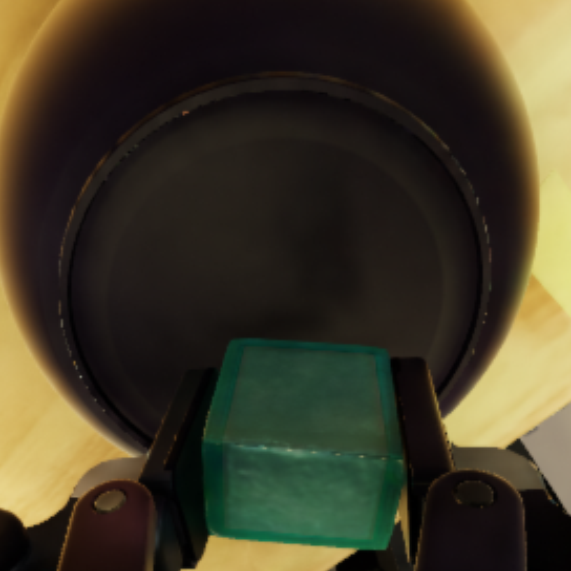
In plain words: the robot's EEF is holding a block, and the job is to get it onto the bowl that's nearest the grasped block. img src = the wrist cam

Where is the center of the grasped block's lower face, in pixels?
x=305, y=389
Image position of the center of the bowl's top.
x=276, y=321
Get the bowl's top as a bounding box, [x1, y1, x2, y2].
[70, 89, 478, 473]
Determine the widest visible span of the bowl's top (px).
412 px
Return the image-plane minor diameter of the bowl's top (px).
380 px
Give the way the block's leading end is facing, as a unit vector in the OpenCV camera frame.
[0.10, -0.58, 0.80]
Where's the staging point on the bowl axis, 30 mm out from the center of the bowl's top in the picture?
x=287, y=385
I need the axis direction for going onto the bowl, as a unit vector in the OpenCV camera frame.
[-0.05, -0.57, 0.82]
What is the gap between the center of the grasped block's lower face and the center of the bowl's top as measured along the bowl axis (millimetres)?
22 mm
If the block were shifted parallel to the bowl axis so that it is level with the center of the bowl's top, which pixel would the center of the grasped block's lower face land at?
x=295, y=342
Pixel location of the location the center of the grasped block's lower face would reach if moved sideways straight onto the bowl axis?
x=284, y=366
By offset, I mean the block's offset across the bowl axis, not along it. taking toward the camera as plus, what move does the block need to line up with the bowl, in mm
+7 mm
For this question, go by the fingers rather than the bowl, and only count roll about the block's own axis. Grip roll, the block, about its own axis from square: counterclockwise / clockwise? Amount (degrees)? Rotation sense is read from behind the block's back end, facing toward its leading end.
clockwise, 8.0°
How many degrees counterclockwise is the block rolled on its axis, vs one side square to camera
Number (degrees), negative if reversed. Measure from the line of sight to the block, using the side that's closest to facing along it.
-0.3
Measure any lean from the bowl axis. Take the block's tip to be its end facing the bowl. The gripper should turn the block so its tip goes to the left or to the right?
So the tip goes to the left.
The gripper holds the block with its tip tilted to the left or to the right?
The tip is tilted to the right.
